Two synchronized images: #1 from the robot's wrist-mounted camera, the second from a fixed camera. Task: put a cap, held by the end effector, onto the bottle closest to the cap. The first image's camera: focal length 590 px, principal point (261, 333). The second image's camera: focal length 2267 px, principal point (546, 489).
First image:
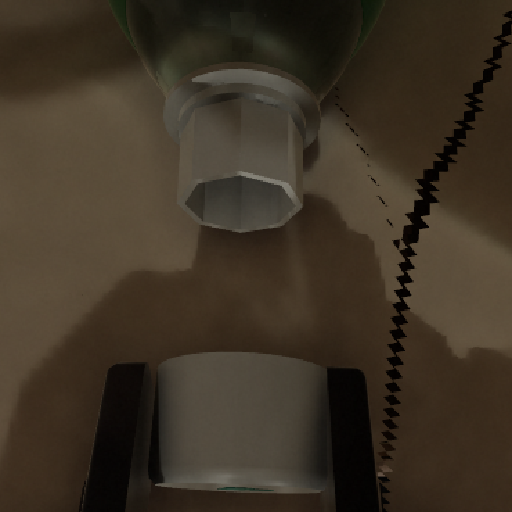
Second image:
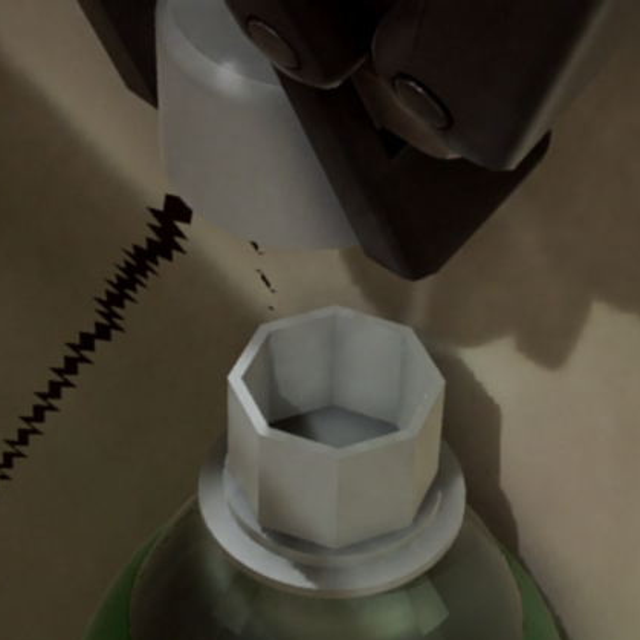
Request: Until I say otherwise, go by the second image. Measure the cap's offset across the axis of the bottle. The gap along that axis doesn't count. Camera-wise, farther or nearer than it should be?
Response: Nearer

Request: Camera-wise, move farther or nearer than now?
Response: Farther

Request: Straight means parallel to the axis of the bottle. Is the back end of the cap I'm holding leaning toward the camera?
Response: Yes.

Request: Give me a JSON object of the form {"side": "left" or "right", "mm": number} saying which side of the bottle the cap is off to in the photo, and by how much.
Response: {"side": "left", "mm": 4.1}

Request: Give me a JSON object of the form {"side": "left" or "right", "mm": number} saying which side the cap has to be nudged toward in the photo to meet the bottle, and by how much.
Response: {"side": "right", "mm": 4.1}
